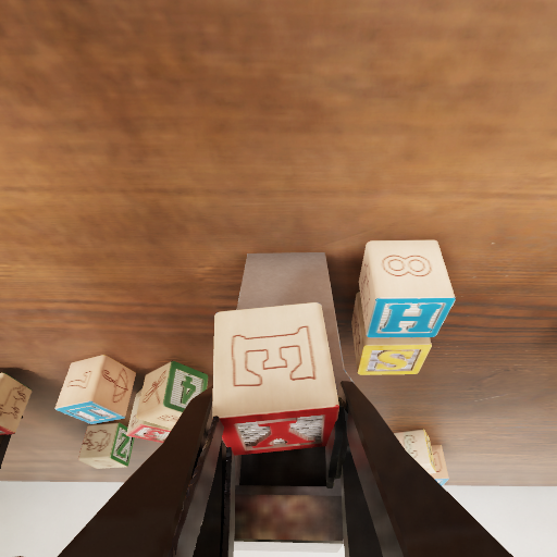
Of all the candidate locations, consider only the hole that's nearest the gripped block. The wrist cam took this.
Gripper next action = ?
Roll the gripped block 6 degrees clockwise, as seen from its rear end. Shift the gripped block 0.66 cm to the near side. Then push it straight in.
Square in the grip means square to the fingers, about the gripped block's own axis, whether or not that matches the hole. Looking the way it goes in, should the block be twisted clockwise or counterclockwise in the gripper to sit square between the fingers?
It should be twisted clockwise in the gripper.
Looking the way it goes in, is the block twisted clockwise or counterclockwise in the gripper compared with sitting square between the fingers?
It's twisted counterclockwise in the gripper.
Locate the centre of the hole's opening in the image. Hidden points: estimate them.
[283, 432]
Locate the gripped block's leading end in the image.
[278, 400]
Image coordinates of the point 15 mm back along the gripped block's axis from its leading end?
[275, 379]
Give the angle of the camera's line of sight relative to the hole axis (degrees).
18
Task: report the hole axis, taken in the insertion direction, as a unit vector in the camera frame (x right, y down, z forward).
[0.05, 0.62, 0.78]
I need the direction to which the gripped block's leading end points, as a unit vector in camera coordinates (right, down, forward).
[0.06, 0.62, 0.78]
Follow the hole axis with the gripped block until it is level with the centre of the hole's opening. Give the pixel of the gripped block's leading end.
[279, 412]
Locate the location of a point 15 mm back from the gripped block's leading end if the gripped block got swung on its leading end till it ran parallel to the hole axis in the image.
[275, 380]
